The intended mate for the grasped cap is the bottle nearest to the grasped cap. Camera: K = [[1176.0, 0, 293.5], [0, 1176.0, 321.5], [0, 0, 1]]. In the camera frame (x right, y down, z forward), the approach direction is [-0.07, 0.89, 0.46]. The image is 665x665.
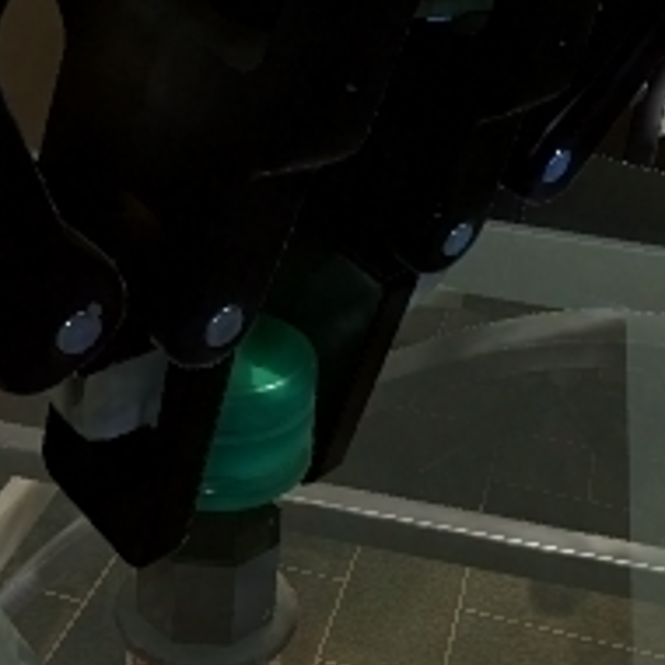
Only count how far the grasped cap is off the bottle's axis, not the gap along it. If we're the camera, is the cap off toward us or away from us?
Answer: away from us

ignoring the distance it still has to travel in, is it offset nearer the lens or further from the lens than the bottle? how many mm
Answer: further from the lens, 1.7 mm
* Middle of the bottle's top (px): (210, 520)
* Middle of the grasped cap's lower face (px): (215, 455)
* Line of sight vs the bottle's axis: 53°
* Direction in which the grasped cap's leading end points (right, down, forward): [-0.07, 0.88, 0.46]
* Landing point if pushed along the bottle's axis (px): (212, 513)
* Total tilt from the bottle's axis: 0°
